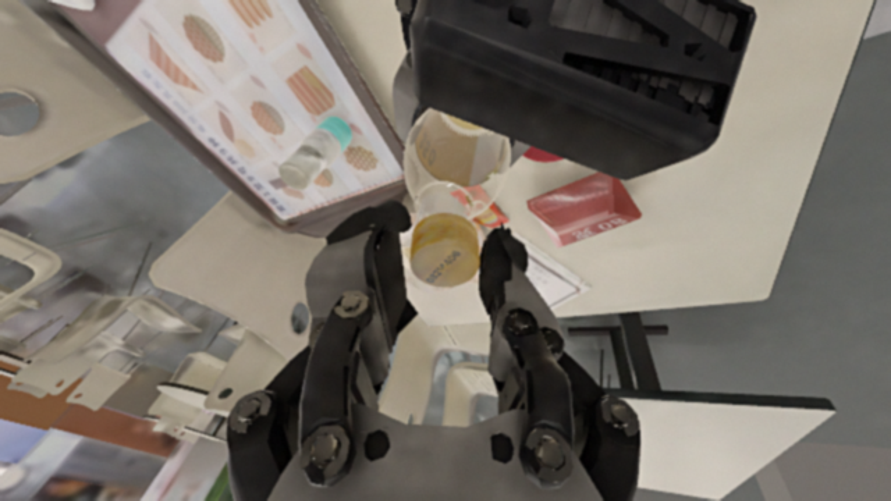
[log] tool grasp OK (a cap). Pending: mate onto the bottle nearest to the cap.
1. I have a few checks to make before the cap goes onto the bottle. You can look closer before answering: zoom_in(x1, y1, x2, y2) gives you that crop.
zoom_in(380, 170, 520, 310)
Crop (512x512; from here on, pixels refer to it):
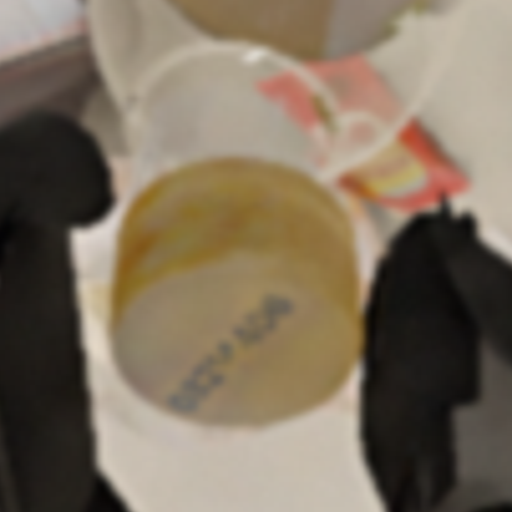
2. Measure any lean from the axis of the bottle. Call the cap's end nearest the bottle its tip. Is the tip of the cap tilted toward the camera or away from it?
away
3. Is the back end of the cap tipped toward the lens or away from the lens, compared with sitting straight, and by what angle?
Toward the lens, 3°
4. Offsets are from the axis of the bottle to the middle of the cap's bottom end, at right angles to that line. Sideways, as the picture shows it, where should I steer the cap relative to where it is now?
Further left
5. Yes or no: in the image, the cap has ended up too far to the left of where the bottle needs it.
No
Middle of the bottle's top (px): [214, 217]
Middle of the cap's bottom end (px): [236, 249]
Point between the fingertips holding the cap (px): [237, 255]
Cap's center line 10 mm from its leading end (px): [236, 308]
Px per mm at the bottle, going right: 8.0
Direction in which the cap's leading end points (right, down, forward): [0.00, -0.71, 0.71]
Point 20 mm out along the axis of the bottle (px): [181, 337]
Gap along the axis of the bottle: 4.5 mm
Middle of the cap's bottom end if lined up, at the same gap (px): [207, 242]
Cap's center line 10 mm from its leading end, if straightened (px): [221, 309]
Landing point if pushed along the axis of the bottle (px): [242, 224]
